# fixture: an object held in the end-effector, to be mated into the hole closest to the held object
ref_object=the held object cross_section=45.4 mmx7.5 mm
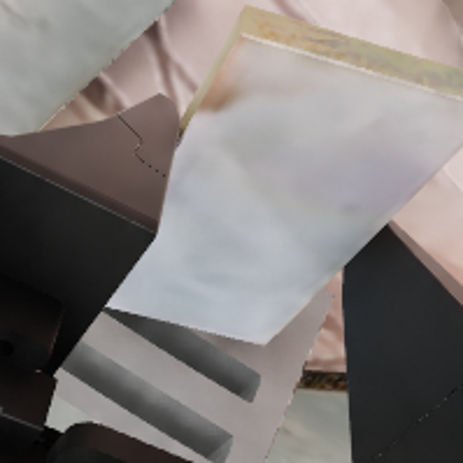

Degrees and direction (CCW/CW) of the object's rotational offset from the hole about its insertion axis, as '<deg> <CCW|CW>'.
20 CCW

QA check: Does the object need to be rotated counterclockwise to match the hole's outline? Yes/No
No

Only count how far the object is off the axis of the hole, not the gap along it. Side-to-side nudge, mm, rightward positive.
4 mm

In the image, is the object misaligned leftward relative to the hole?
Yes

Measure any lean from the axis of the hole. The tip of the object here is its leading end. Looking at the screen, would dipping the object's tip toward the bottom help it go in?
Yes

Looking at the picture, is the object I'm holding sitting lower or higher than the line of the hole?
higher

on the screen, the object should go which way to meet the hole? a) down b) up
a

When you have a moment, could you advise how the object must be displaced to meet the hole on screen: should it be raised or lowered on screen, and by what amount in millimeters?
Lowered, 2 mm

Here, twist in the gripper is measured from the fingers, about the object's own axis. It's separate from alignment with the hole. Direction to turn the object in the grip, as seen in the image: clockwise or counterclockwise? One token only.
clockwise

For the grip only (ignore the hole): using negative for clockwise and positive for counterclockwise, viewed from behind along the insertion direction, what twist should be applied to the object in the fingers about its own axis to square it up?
-8°

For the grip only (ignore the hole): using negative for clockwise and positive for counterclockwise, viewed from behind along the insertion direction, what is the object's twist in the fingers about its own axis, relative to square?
8°
